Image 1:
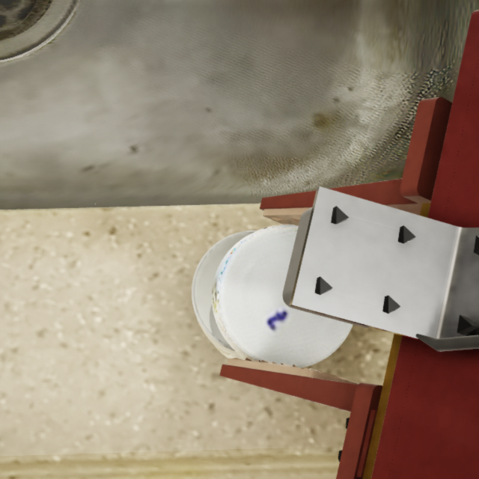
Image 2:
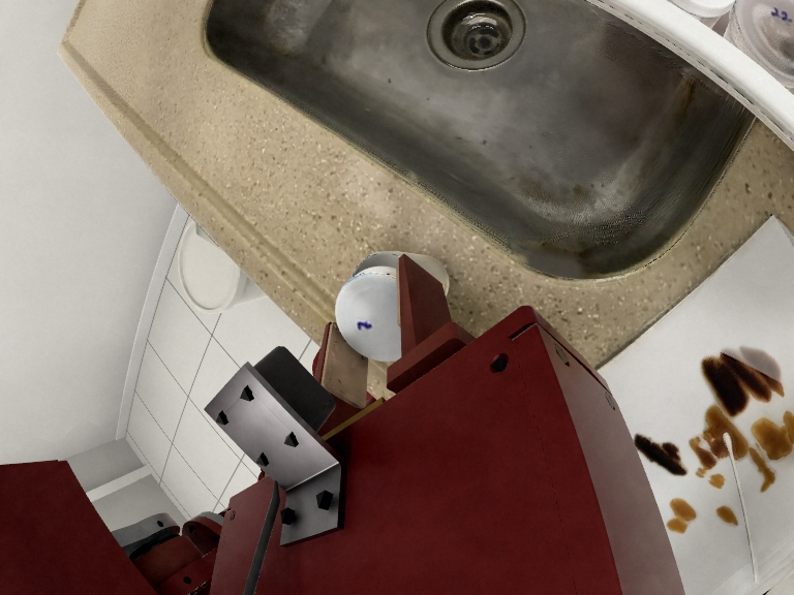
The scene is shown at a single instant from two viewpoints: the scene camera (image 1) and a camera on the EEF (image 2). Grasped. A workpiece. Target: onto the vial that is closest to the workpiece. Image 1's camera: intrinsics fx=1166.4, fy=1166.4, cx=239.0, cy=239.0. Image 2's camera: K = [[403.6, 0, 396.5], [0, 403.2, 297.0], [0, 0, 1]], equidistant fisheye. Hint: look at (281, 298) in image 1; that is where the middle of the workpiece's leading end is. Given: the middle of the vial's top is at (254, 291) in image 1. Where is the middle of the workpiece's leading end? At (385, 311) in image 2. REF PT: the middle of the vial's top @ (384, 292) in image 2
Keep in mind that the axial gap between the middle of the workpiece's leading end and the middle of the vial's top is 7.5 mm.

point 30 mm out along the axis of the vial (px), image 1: (254, 271)
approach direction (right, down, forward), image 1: [0.01, 0.23, 0.97]
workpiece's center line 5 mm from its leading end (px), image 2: (382, 315)
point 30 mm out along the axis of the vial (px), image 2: (352, 299)
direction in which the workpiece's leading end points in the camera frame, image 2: [0.30, -0.33, 0.89]
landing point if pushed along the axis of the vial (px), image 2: (392, 308)
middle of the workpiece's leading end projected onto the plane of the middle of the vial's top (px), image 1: (280, 302)

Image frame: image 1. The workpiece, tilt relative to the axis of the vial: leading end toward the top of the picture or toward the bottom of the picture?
up

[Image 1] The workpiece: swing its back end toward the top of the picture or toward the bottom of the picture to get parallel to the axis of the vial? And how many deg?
6 deg up

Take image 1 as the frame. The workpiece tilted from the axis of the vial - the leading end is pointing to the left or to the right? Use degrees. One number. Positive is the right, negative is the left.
-12

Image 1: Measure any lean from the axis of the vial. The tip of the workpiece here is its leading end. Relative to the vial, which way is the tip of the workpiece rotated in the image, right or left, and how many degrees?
Left, 12 degrees

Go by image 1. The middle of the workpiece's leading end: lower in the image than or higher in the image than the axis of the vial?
lower

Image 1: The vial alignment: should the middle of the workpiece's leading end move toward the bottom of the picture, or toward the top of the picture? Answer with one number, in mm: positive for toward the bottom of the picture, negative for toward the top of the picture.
-4

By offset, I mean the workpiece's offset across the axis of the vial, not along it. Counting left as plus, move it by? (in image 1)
8 mm

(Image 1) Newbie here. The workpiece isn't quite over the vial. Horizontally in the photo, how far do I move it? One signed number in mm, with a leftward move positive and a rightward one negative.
+8 mm
